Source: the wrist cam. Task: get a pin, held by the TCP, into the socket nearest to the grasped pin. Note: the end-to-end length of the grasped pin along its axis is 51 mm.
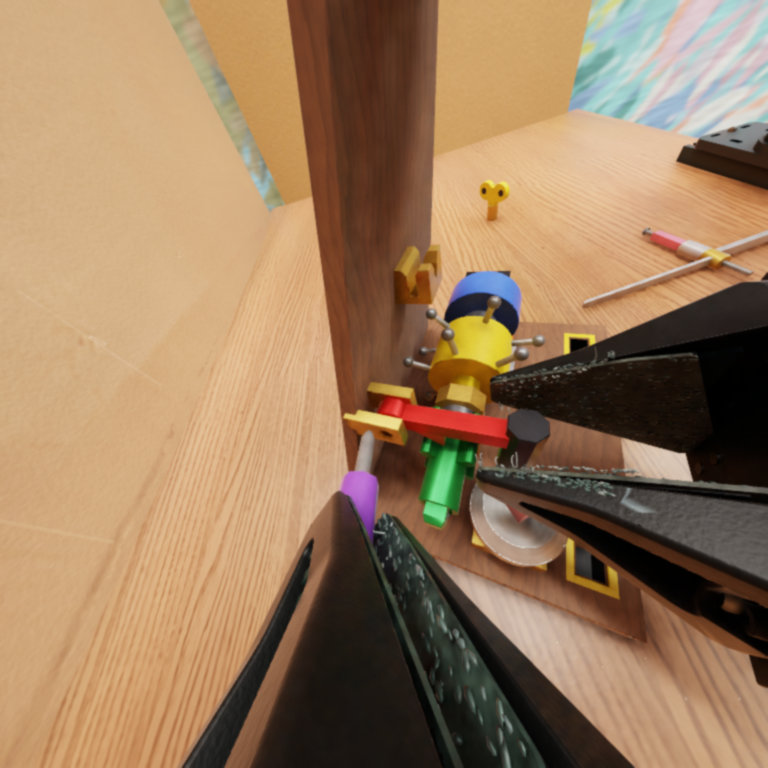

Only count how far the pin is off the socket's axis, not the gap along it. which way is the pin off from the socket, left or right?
left

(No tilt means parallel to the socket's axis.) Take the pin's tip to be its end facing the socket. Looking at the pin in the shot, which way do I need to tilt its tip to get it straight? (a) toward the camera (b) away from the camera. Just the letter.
a

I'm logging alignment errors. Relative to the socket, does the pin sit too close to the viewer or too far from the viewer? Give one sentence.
It sits too close to the viewer.

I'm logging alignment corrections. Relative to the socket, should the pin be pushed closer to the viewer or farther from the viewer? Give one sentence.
It should be pushed farther from the viewer.

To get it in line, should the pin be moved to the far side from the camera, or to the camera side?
To the far side from the camera, 2.7 mm.

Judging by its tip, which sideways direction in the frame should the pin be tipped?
Right

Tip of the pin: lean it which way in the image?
Right

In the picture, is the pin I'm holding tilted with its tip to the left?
Yes
